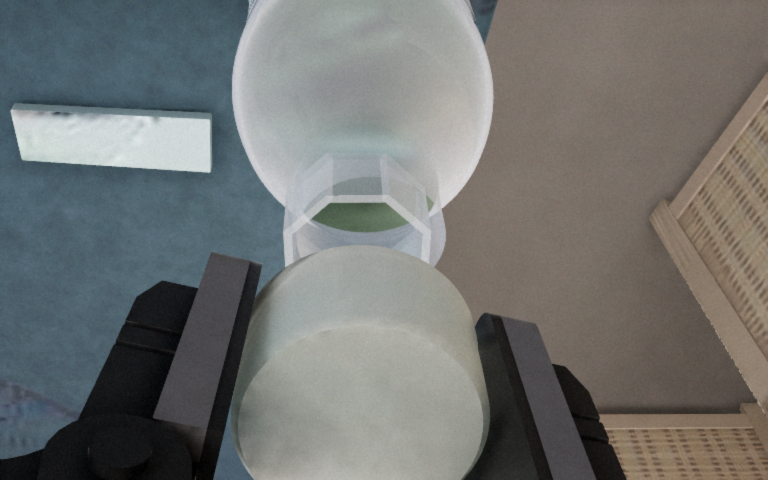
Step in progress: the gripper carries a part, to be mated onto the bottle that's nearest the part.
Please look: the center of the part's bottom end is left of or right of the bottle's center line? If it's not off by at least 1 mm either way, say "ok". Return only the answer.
ok
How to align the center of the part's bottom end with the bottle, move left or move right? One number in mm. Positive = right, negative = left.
0.3
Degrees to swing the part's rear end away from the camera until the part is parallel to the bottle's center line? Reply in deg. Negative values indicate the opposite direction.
10.9
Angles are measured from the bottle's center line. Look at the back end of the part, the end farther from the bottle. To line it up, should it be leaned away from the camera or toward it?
Away
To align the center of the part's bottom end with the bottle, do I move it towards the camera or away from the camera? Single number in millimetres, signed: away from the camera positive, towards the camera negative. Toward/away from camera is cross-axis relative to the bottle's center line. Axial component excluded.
7.5
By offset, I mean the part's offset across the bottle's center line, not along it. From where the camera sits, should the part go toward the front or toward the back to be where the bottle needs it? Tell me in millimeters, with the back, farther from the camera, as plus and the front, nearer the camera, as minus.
+7.5 mm
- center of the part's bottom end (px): (359, 350)
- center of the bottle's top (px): (357, 255)
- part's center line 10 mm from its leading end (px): (360, 394)
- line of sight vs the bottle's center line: 37.8°
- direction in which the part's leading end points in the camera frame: [-0.04, -0.44, 0.90]
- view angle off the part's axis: 33.3°
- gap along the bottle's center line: 30.4 mm
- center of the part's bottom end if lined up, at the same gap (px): (362, 388)
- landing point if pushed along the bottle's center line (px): (354, 219)
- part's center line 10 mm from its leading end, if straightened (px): (360, 406)
